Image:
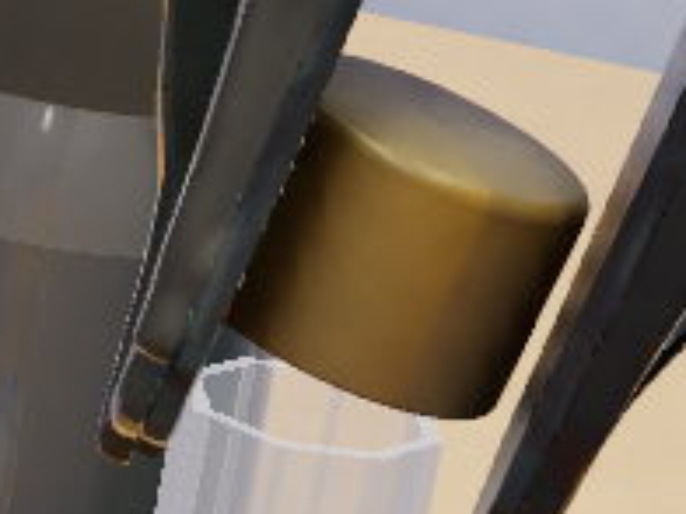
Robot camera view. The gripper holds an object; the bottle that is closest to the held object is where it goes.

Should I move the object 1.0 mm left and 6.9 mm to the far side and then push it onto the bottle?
No. That move goes the wrong way. Swing the object's top 13 degrees left, pivoting on its lower end. Move the object 1.0 mm left and 6.9 mm to the near side. Then push it straight on.
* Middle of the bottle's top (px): (312, 407)
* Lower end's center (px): (339, 337)
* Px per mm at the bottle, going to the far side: 4.2
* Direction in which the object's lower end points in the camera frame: [-0.43, 0.86, 0.27]
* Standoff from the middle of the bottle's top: 3.8 mm
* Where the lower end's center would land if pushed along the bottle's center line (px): (330, 382)
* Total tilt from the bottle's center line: 13 degrees
